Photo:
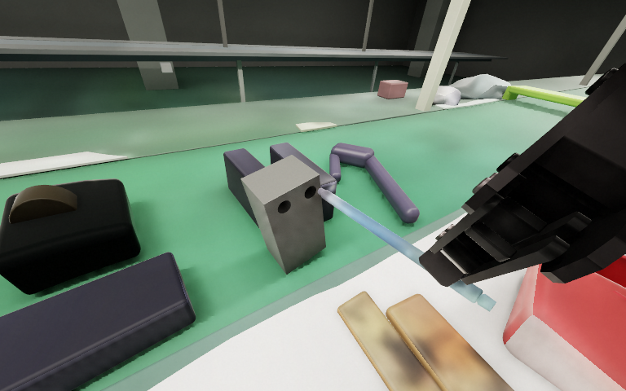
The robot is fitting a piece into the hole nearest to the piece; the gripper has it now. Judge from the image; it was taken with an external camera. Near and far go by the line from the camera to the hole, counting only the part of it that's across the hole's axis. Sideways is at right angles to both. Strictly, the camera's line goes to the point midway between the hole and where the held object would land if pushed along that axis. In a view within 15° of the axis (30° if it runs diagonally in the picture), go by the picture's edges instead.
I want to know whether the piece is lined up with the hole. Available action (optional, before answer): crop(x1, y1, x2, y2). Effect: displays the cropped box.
crop(270, 130, 370, 230)
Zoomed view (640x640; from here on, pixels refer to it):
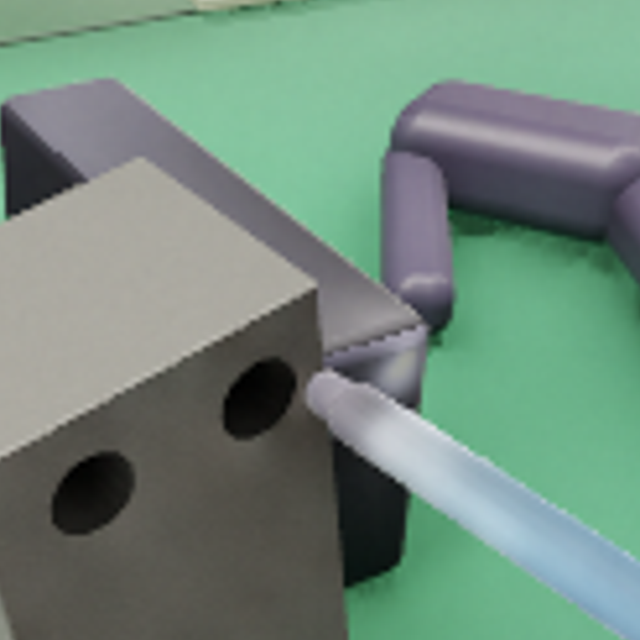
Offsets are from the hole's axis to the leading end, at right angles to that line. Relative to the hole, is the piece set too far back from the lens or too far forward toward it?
Too far back from the lens, 3.6 mm.
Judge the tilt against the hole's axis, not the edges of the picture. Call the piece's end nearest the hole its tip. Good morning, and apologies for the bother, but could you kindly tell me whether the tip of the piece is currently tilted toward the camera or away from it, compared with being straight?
Away
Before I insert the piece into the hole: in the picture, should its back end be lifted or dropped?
Dropped
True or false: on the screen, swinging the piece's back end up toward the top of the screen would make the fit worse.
True
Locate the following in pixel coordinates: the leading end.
(321, 390)
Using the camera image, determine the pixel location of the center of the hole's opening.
(259, 399)
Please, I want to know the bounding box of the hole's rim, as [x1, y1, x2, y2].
[221, 358, 295, 439]
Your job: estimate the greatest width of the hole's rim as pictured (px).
94
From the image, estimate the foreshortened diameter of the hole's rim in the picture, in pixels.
59
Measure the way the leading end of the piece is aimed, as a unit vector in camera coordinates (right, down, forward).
[-0.59, -0.42, 0.69]
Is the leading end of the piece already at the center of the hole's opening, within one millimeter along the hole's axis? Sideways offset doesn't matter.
no
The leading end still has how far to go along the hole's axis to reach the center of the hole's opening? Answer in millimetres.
4.4 mm
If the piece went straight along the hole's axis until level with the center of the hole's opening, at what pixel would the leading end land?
(301, 374)
